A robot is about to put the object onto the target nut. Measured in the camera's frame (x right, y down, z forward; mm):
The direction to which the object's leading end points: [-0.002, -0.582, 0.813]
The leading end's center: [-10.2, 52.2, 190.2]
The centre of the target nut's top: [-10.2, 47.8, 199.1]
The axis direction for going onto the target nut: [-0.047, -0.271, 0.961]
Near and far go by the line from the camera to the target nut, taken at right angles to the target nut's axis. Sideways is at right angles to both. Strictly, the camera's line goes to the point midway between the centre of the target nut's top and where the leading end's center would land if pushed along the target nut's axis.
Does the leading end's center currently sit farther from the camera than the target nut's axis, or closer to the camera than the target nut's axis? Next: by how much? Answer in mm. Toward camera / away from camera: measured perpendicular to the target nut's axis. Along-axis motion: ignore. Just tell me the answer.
farther, 1.8 mm

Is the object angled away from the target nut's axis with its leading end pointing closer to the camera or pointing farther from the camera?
closer

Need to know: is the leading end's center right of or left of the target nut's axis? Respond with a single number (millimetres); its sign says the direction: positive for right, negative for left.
-0.4

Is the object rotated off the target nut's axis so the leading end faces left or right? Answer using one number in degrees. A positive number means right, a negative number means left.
+2
